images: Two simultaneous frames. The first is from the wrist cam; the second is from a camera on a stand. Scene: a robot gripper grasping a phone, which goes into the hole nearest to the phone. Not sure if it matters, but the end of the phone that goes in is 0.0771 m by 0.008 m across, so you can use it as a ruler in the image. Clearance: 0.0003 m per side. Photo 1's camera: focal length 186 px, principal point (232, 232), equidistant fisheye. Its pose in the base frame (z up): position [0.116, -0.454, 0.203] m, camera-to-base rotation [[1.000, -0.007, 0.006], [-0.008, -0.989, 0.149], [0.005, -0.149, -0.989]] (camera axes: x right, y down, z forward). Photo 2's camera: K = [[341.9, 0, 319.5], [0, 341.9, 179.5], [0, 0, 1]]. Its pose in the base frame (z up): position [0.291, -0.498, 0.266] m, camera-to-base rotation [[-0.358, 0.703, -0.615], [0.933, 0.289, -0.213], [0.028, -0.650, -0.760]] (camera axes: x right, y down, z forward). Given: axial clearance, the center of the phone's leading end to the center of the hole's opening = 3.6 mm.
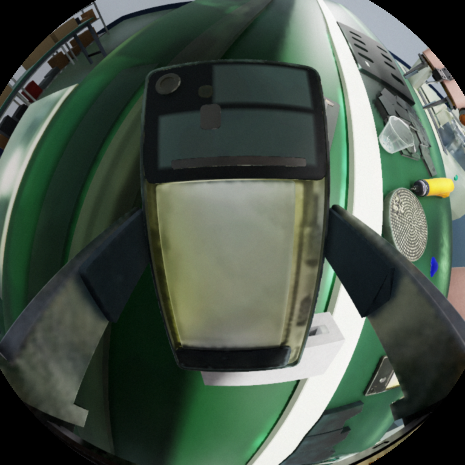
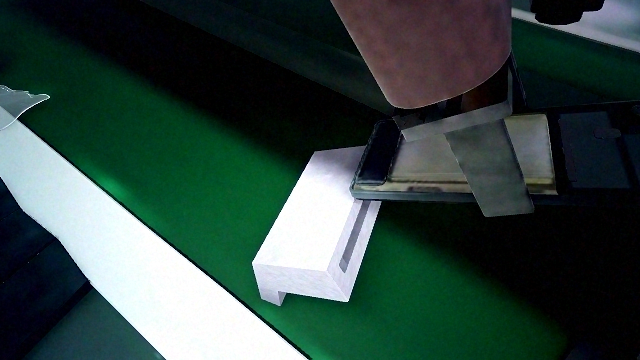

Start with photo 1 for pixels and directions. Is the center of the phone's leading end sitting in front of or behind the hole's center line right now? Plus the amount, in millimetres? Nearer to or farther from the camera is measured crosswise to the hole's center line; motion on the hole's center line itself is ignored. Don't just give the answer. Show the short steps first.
Photo 1: leading end at (238, 367), hole at (275, 336)
Photo 2: leading end at (364, 156), hole at (362, 214)
Let g be the gap along the axis, d the offset away from photo 1's camera, and s the offset to the right in photo 1
s ≈ -21.4 mm
In photo 1 it looks -26.1 mm out along the axis: 0.64 g + 0.77 d + 0.09 s = -26.1
In photo 2 it looks 2.0 mm out along the axis: 0.9 g + 0.26 d - 0.36 s = 2.0
Solving: g = 3.6 mm, d = -34.4 mm
=> In front, 34.4 mm
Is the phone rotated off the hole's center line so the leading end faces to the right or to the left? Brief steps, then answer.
Leading end at (238, 367)
50 mm back along its center line: (238, 309)
If it were straight, that would be at (241, 316)
The difference has a component of 4.6 px to the left
At about 2.11 px/mm, that's 4.6 / 2.11 = 2.2 mm
Its back end leans asin(2.2 / 50) = 3° that way, so its leading end points to the right
=> Right
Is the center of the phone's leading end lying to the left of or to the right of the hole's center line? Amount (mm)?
Left, 21.4 mm
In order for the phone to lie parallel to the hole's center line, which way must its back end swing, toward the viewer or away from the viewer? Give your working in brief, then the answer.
If it were straight, the phone would be seen about 29° from end-on
It's seen about 35° from end-on
Its back end leans 35 - 29 = 6° away from the viewer, so its leading end points toward the viewer
=> Toward
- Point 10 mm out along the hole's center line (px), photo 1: (277, 327)
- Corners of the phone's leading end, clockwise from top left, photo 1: (183, 361), (294, 358), (296, 366), (180, 370)
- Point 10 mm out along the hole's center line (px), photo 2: (375, 214)
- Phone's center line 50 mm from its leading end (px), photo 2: (438, 154)
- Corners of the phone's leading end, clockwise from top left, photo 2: (375, 121), (378, 129), (350, 198), (347, 190)
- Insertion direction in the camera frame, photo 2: [-0.84, 0.05, 0.55]
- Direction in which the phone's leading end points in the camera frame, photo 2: [-0.88, -0.01, 0.47]
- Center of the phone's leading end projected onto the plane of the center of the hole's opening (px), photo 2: (359, 157)
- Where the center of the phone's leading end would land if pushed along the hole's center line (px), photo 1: (238, 370)
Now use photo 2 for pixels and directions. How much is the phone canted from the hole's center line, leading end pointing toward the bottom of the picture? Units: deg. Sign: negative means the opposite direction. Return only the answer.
-3
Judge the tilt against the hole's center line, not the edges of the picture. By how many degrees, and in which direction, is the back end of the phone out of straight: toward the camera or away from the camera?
5°, away from the camera
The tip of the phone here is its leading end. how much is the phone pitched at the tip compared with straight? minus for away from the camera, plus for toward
+5°
